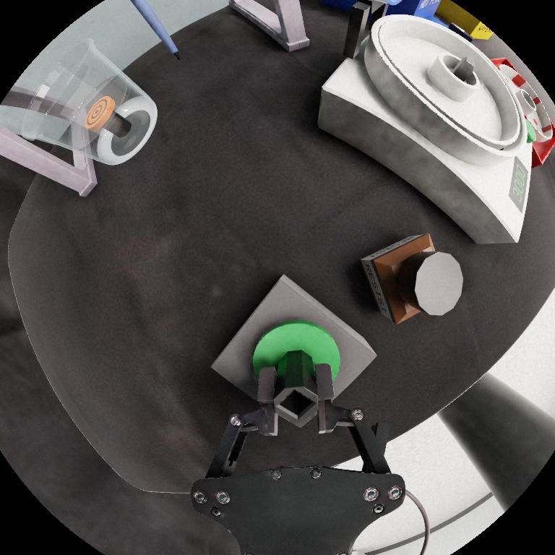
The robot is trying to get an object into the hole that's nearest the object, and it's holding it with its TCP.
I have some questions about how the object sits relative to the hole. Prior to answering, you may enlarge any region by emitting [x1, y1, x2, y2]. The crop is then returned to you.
[230, 240, 400, 410]
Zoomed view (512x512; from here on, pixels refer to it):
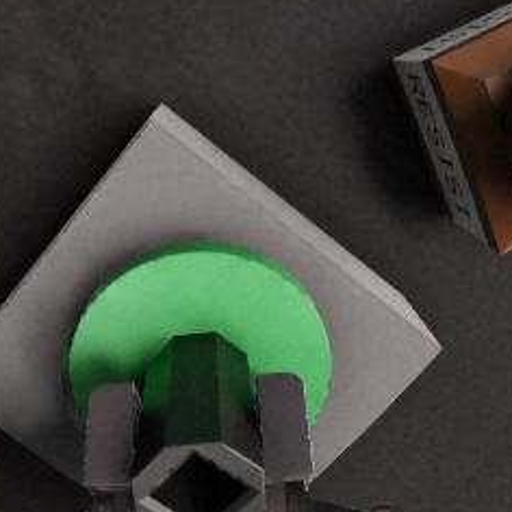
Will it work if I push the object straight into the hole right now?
Not yet. Shift the object 2.9 mm left and 9.3 mm away from the camera. Then slide it straight in.
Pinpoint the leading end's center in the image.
[199, 359]
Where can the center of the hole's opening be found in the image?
[184, 387]
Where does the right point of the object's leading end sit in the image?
[323, 362]
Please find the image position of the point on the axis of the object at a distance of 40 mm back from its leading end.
[199, 467]
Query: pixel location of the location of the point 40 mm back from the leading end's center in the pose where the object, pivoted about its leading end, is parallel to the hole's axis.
[194, 465]
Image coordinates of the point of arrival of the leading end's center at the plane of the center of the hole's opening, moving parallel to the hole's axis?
[200, 351]
